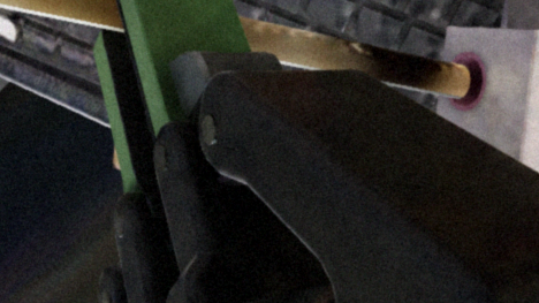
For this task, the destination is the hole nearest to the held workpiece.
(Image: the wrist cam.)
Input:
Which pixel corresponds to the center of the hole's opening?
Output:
(465, 81)

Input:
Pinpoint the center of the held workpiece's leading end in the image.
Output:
(460, 82)

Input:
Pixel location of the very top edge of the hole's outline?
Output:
(468, 56)

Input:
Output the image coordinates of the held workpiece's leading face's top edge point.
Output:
(462, 64)

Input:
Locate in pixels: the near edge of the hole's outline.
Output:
(482, 83)

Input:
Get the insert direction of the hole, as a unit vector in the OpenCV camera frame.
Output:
[0.90, 0.14, 0.41]

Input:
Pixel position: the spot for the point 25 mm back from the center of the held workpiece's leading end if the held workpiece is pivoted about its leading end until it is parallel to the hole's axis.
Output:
(379, 71)

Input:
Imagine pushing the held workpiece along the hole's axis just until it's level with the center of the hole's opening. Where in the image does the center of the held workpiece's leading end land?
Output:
(472, 83)

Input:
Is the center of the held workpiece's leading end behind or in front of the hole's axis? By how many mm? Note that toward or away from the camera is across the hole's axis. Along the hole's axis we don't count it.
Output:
3 mm in front

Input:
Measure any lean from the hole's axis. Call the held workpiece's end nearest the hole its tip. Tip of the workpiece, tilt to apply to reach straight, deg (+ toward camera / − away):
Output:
-3.4°

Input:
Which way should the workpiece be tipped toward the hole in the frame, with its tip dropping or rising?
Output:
rising

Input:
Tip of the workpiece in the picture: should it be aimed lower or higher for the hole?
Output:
higher
